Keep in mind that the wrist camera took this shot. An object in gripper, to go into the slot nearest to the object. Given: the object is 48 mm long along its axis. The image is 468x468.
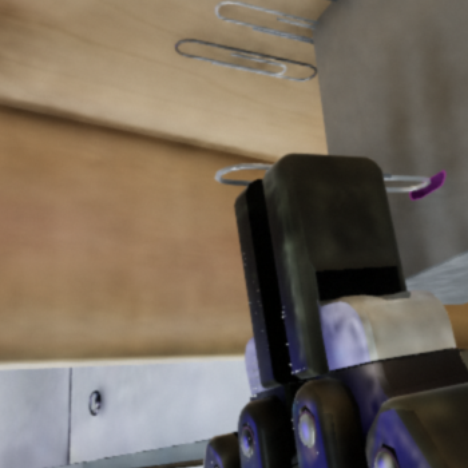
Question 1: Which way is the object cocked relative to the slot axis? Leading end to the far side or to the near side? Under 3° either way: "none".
none
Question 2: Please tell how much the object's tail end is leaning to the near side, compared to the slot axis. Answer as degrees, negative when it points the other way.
1
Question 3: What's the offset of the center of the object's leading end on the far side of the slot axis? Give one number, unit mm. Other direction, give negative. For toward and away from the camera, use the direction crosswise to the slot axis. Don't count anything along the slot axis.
-0.4
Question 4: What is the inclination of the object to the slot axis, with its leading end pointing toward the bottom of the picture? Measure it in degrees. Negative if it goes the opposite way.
-3
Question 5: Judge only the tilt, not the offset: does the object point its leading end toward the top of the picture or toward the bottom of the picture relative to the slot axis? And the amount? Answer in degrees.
3° up
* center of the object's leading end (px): (425, 185)
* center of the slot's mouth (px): (427, 187)
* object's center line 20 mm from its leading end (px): (349, 182)
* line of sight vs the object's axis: 50°
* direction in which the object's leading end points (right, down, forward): [0.83, 0.02, 0.56]
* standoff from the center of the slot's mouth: 0.8 mm
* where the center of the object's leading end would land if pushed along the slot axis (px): (428, 185)
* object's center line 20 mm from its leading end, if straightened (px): (348, 176)
